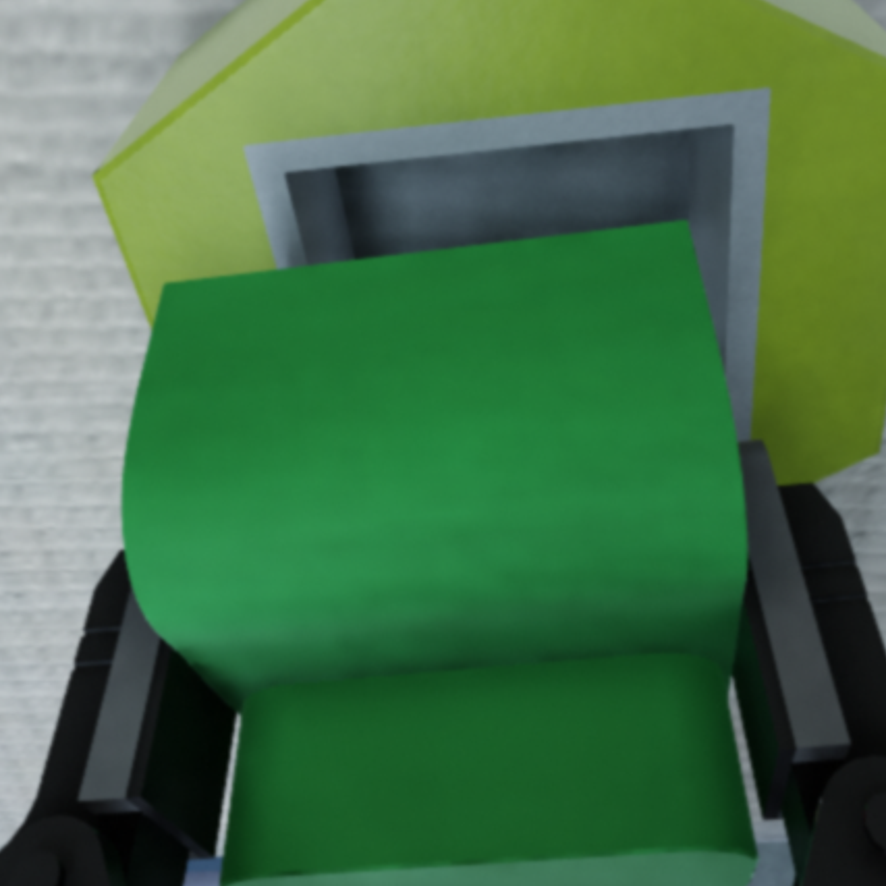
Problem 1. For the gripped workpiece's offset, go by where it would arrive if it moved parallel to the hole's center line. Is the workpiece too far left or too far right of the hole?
left
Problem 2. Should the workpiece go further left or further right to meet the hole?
right
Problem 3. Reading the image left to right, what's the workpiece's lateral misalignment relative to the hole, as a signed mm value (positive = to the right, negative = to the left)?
-10.1 mm
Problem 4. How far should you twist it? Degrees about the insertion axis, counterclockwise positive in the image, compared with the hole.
-2
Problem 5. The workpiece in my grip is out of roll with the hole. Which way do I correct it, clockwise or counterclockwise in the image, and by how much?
Clockwise, by 2°.
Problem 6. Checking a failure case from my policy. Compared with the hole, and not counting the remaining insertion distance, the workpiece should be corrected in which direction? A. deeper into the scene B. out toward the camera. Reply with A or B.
A
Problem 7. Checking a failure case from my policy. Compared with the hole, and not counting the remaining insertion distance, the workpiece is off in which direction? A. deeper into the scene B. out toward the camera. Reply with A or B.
B
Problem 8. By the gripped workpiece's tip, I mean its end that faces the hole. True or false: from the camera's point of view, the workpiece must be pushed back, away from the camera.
True
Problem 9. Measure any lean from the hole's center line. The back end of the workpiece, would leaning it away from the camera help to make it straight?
No
